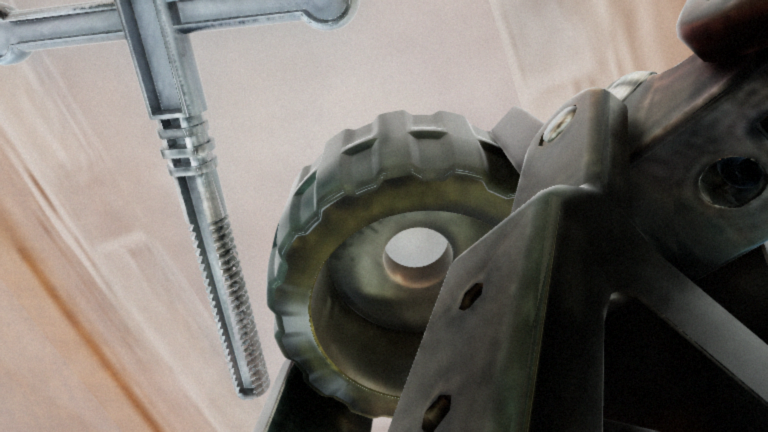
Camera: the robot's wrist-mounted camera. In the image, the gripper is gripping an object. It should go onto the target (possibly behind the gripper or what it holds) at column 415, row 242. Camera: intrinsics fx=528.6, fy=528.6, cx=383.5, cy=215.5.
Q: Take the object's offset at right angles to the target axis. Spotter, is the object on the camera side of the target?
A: Yes
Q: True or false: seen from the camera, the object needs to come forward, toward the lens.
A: False
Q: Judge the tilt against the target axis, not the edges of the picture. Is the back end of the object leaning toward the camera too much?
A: No
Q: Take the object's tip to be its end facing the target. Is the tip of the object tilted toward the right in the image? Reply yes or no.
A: no
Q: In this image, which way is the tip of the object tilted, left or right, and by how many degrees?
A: Left, 5 degrees
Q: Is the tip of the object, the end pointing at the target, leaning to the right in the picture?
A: No
